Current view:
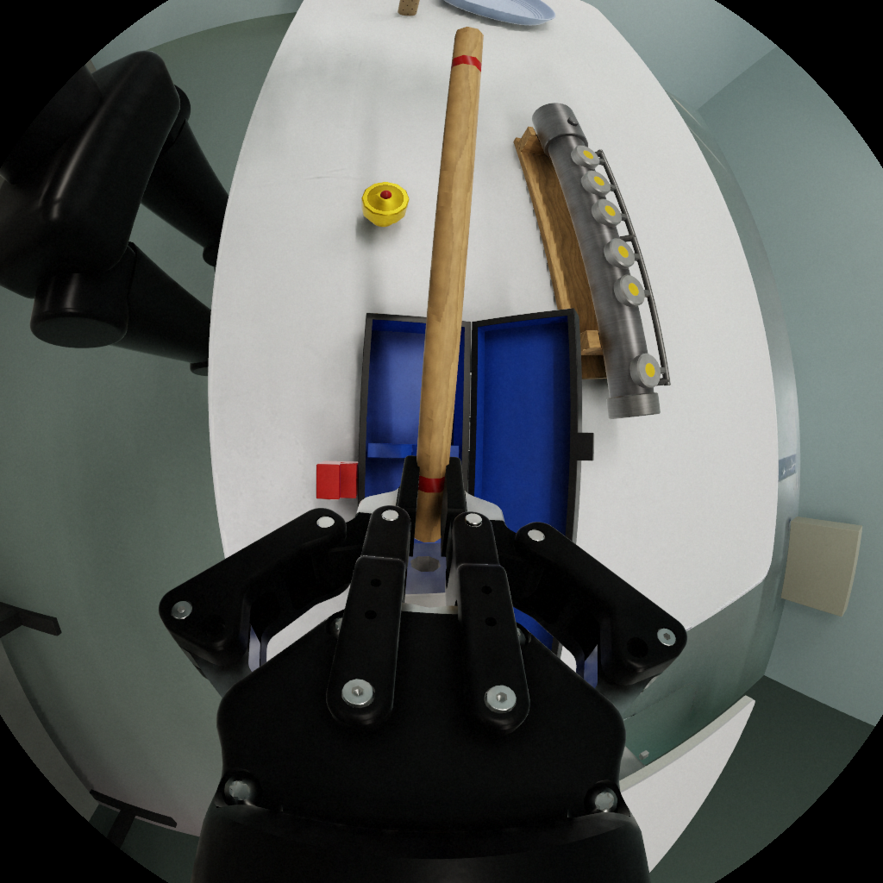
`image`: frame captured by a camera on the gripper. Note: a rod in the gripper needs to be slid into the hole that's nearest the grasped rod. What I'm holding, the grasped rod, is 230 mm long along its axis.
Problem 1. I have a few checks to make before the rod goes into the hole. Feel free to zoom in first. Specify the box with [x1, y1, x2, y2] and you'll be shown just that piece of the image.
[350, 430, 530, 610]
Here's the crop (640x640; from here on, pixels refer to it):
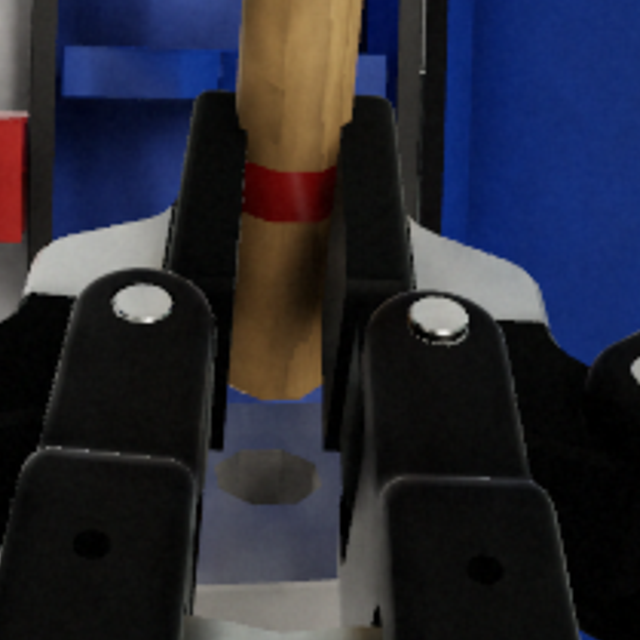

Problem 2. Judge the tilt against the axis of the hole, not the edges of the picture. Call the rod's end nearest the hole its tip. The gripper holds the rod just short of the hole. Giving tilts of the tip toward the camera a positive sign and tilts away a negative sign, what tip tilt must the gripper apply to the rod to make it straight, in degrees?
+4°

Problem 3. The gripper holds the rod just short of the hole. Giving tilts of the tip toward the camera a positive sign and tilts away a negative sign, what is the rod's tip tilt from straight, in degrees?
-4°

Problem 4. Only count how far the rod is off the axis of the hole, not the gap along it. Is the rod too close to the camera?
Yes.

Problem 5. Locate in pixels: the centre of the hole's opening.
(267, 476)

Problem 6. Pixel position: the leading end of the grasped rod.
(273, 376)

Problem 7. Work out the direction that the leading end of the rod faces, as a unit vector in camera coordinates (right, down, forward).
[-0.08, 0.96, 0.28]

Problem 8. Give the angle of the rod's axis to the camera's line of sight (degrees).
59°

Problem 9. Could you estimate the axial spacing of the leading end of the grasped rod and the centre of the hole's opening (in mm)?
16.8 mm

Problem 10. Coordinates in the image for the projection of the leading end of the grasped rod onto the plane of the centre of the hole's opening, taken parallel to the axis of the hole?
(266, 493)

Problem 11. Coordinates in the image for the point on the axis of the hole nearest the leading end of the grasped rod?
(274, 360)
